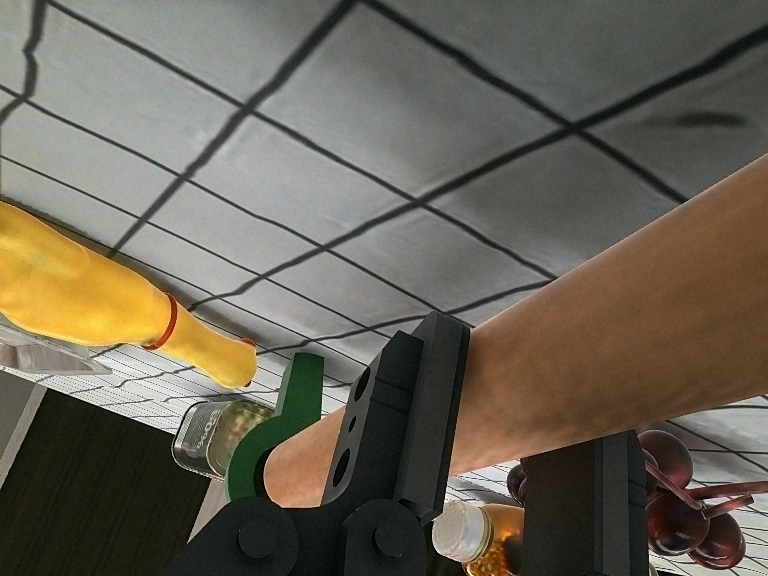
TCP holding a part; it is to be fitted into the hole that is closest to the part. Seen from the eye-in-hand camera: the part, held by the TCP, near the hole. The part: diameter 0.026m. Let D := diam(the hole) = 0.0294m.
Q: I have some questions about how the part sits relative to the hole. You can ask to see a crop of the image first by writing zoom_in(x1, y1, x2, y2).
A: zoom_in(190, 390, 340, 540)
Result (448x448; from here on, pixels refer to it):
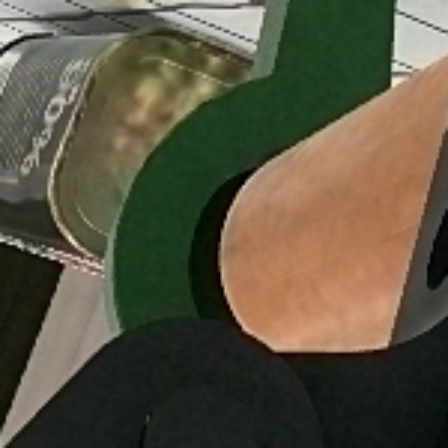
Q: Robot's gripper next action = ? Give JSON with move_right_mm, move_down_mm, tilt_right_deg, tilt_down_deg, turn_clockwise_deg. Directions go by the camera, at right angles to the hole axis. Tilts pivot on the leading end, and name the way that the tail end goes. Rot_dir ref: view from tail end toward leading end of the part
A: {"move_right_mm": 0.1, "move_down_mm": 0.0, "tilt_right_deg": -8, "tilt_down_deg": 4, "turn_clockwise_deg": 0}
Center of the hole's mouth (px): [307, 263]
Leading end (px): [327, 257]
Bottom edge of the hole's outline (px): [303, 385]
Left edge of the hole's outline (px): [188, 262]
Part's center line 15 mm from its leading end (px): [362, 242]
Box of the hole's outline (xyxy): [189, 145, 422, 384]
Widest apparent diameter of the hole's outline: 241 px
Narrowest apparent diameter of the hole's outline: 232 px
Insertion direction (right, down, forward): [-0.21, 0.25, 0.94]
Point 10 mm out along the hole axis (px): [315, 260]
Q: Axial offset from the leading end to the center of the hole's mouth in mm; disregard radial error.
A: Can't tell exactly from nearly end-on: probably 0 to 30 mm. A side view would settle it.
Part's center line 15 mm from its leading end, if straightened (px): [342, 252]
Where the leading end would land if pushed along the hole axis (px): [306, 263]
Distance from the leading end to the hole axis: 0 mm
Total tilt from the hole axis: 9°
